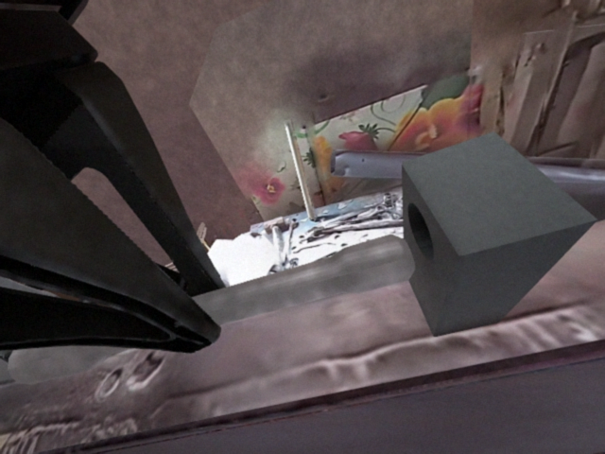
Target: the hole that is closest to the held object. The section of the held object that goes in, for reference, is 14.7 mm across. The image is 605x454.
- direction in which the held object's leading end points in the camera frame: [0.94, -0.30, -0.17]
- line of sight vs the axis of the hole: 76 degrees
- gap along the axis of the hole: 4.4 mm
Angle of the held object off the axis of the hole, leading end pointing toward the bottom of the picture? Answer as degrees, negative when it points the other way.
0
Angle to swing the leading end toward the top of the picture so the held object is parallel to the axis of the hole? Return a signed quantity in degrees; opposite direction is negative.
0
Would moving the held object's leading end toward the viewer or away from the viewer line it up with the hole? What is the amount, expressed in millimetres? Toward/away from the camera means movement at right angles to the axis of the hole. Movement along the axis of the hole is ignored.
3.5 mm toward
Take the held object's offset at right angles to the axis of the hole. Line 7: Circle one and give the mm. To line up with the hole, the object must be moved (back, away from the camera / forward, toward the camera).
Forward, toward the camera, 3.5 mm
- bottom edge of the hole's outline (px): [430, 261]
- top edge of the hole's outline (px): [409, 203]
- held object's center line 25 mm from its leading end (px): [330, 276]
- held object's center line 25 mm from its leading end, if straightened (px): [330, 276]
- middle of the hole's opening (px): [419, 231]
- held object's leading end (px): [408, 254]
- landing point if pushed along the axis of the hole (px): [423, 250]
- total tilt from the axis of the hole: 0 degrees
